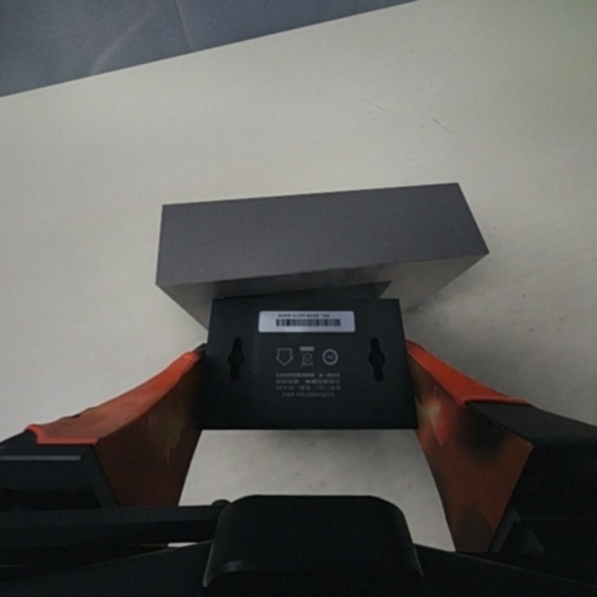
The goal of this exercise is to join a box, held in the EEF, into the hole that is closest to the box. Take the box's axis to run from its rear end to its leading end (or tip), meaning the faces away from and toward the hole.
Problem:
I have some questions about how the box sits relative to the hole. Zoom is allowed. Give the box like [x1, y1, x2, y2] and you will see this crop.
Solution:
[110, 190, 480, 560]
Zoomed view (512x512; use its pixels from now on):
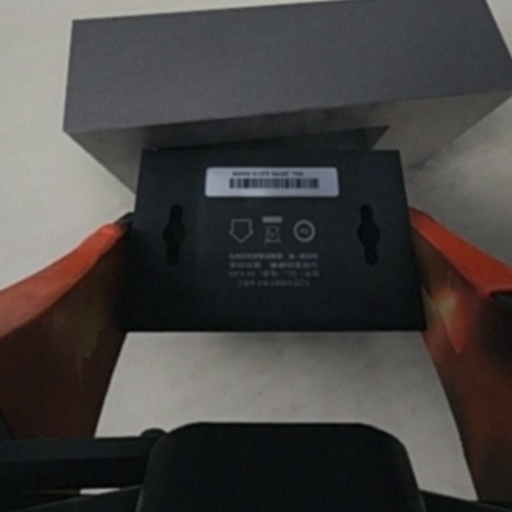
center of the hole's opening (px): [267, 150]
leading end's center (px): [269, 162]
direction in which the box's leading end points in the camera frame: [0.00, -0.93, 0.38]
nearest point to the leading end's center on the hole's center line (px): [269, 164]
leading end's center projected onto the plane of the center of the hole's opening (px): [268, 149]
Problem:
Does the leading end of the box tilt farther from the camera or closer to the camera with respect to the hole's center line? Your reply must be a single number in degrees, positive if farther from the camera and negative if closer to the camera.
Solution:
1
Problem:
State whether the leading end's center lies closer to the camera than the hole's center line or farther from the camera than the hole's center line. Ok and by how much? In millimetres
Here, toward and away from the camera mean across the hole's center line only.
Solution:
closer, 1.6 mm
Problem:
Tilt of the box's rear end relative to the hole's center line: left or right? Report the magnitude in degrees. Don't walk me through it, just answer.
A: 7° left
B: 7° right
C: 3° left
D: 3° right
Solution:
A
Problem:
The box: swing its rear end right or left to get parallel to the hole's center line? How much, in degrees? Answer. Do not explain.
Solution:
right, 7°
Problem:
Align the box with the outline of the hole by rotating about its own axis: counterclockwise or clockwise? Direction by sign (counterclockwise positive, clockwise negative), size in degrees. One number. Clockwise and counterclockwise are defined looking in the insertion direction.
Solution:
-1
